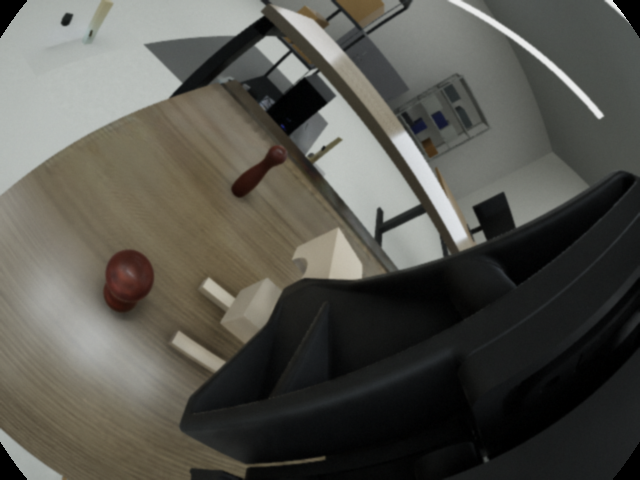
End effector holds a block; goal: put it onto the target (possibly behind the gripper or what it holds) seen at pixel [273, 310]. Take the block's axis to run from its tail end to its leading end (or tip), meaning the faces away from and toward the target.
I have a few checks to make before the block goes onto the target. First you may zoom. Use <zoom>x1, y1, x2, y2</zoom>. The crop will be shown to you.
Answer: <zoom>230, 220, 390, 380</zoom>
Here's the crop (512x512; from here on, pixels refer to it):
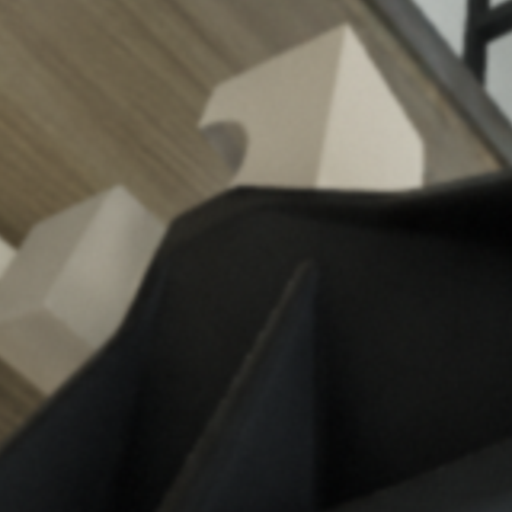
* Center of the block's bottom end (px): [223, 250]
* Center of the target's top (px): [138, 288]
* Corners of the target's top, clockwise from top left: [119, 178], [218, 274], [160, 401], [43, 303]
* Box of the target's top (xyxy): [43, 178, 218, 401]
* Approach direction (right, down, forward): [-0.73, 0.39, 0.56]
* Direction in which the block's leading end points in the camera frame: [-0.84, 0.40, 0.37]
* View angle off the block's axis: 59 degrees
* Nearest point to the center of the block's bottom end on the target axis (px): [217, 262]
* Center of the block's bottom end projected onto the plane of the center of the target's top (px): [144, 277]
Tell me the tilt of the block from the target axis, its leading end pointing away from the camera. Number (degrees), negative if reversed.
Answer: -12
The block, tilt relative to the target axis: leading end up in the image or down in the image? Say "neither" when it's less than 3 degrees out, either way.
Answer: neither
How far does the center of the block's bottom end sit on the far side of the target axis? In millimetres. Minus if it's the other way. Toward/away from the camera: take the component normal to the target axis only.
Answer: 2
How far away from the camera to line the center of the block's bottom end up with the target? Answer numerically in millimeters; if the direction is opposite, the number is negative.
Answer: -2
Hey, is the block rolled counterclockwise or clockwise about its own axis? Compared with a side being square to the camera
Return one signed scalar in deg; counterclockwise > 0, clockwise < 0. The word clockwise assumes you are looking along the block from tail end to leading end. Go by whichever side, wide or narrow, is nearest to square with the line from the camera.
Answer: 34
